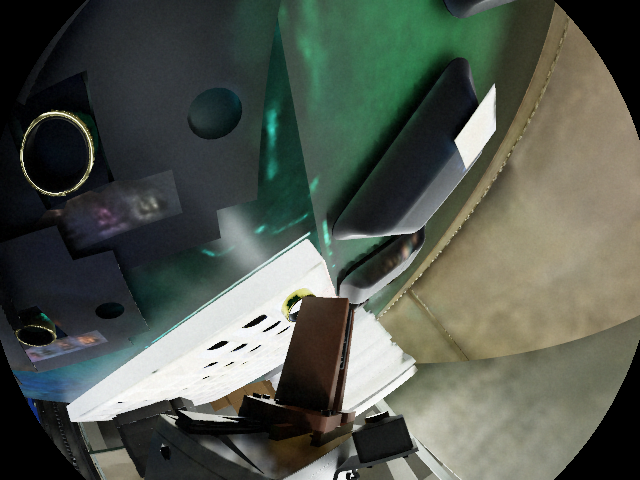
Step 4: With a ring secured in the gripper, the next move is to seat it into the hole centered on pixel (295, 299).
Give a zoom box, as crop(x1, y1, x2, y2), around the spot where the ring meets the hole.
crop(230, 250, 330, 350)
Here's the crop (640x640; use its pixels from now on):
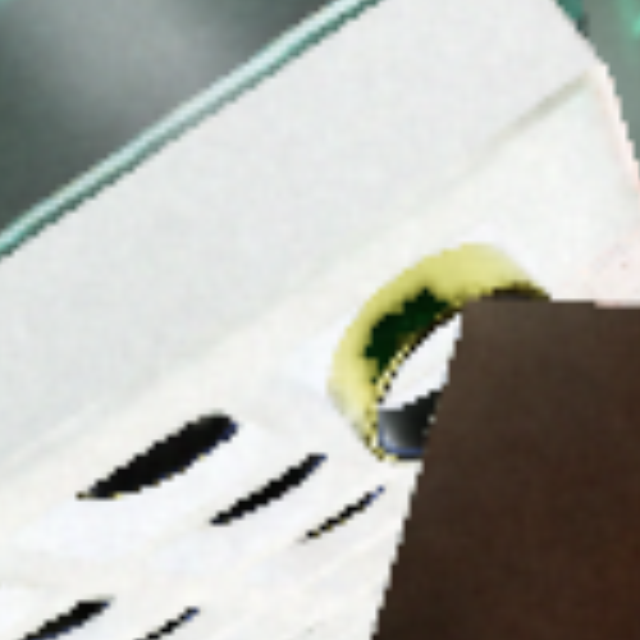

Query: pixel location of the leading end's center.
[423, 333]

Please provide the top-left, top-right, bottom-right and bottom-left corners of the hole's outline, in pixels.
[275, 364], [499, 213], [541, 275], [350, 405]

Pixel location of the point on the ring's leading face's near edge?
[382, 279]

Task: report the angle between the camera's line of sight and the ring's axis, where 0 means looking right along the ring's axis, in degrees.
58°

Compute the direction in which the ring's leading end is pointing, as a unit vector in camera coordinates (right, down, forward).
[-0.63, -0.48, 0.62]

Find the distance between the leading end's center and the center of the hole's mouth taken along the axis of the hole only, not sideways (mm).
5.9 mm

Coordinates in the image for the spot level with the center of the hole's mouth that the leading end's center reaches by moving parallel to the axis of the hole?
[392, 286]

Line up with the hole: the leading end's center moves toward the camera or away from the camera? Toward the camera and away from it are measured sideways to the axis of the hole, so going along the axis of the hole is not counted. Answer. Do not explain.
Away

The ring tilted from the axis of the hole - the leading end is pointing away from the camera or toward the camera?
Away

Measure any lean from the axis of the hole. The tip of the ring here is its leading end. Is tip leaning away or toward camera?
away

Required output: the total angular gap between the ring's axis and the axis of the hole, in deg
17°
